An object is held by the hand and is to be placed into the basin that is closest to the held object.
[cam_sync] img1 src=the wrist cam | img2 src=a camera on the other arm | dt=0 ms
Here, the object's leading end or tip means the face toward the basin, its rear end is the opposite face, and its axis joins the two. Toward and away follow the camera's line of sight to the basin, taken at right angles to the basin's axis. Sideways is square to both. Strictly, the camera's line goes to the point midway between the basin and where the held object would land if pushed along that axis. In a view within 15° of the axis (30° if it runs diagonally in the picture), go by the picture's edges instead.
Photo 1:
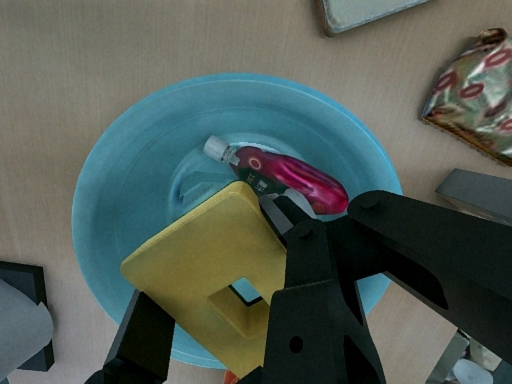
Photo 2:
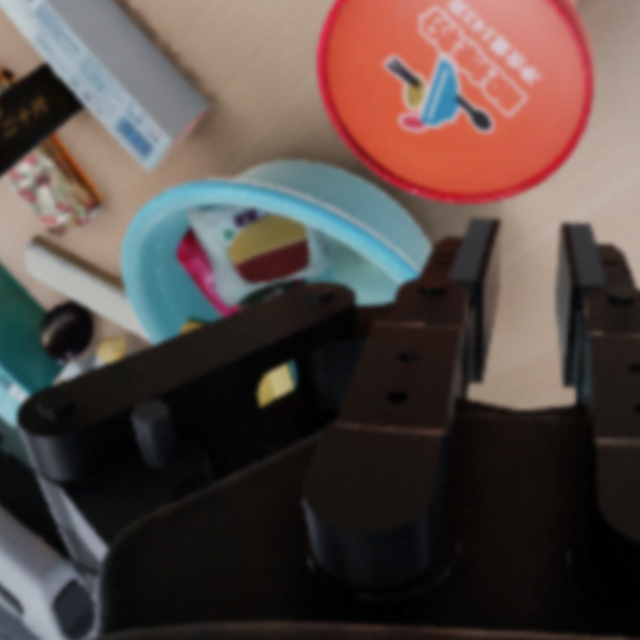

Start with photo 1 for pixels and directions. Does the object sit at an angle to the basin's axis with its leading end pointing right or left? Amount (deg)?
left, 0.1 degrees

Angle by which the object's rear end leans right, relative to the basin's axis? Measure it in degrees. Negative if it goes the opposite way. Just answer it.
0.1

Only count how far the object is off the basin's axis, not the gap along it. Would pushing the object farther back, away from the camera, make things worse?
No

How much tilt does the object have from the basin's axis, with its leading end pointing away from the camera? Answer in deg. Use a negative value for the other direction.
-0.8

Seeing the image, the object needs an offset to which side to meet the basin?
The left

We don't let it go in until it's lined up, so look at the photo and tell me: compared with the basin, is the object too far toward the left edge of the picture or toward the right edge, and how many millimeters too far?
Toward the right edge, 2.5 mm
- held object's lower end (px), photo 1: [245, 273]
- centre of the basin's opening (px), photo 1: [242, 251]
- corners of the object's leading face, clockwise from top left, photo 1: [142, 241], [243, 173], [334, 300], [247, 345]
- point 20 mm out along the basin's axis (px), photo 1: [241, 268]
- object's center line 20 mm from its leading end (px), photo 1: [245, 301]
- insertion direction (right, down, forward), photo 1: [-0.03, -0.31, 0.95]
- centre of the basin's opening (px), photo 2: [284, 334]
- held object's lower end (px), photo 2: [251, 382]
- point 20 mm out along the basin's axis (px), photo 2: [272, 357]
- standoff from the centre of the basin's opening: 37.7 mm
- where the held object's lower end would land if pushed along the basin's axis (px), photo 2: [274, 339]
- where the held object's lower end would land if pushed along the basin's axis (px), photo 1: [246, 239]

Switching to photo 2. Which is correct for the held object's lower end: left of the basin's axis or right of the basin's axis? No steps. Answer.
left

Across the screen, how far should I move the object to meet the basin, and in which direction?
3.9 mm to the right
